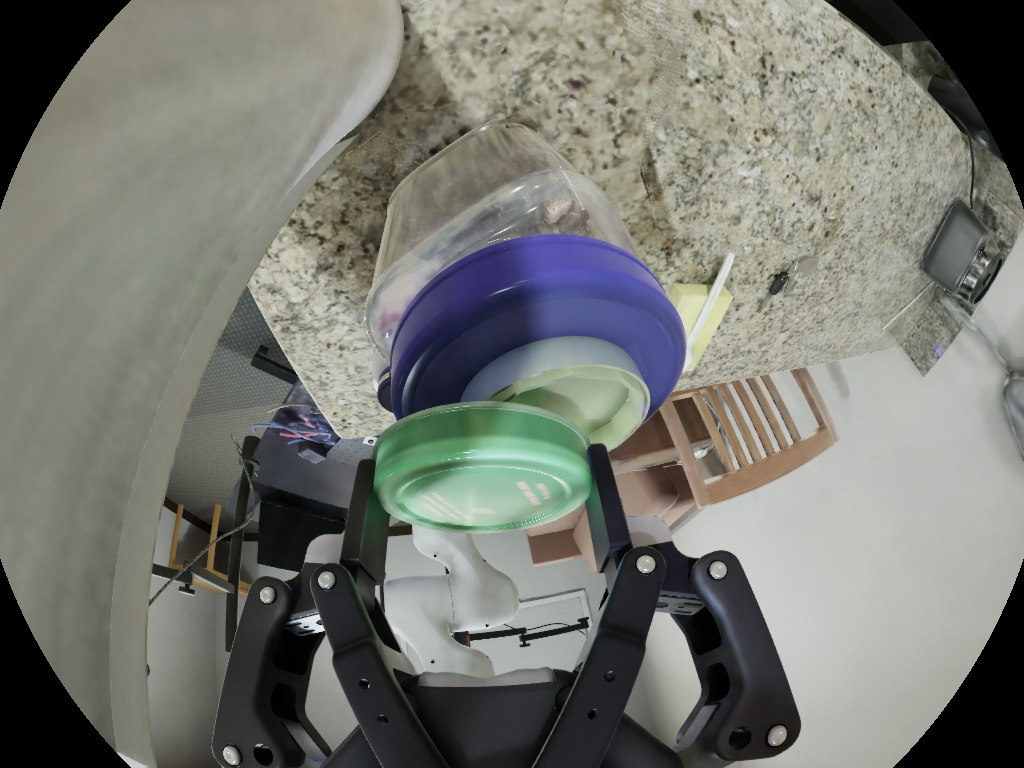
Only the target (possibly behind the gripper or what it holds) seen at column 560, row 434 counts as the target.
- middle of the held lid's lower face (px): (482, 464)
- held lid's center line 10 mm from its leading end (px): (483, 491)
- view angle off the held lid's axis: 63 degrees
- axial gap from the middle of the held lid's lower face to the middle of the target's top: 5.8 mm
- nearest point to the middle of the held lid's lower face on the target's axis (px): (564, 448)
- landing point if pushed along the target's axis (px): (480, 449)
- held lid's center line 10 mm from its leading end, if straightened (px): (486, 491)
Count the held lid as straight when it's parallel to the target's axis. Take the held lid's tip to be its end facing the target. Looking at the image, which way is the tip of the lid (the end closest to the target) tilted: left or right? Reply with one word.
right
